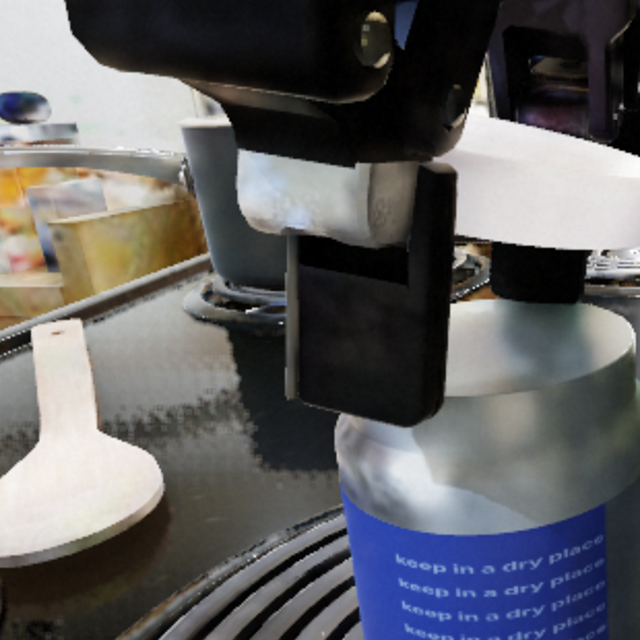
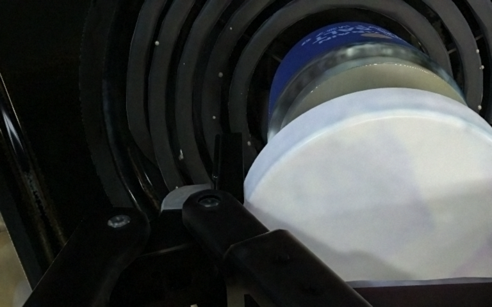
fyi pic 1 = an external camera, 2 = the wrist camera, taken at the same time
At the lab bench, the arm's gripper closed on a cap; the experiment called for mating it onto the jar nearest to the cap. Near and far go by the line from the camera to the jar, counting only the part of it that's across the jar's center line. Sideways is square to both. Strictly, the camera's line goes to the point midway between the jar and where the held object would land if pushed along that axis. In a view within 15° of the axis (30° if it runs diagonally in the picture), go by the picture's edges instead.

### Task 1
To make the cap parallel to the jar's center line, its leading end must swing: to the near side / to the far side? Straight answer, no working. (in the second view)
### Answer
far side
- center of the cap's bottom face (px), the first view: (477,195)
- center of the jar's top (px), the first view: (491,336)
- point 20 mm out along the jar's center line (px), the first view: (483,238)
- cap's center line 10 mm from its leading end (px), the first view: (486,139)
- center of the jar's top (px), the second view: (377,162)
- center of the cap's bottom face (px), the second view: (372,209)
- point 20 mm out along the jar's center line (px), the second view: (391,186)
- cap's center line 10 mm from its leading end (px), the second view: (382,235)
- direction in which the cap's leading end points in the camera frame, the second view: [-0.03, -0.51, 0.86]
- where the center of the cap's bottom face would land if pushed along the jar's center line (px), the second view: (356,171)
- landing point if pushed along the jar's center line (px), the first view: (491,347)
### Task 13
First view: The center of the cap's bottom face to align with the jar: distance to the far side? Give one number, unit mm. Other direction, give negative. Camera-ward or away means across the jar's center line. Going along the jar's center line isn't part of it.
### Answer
6.7
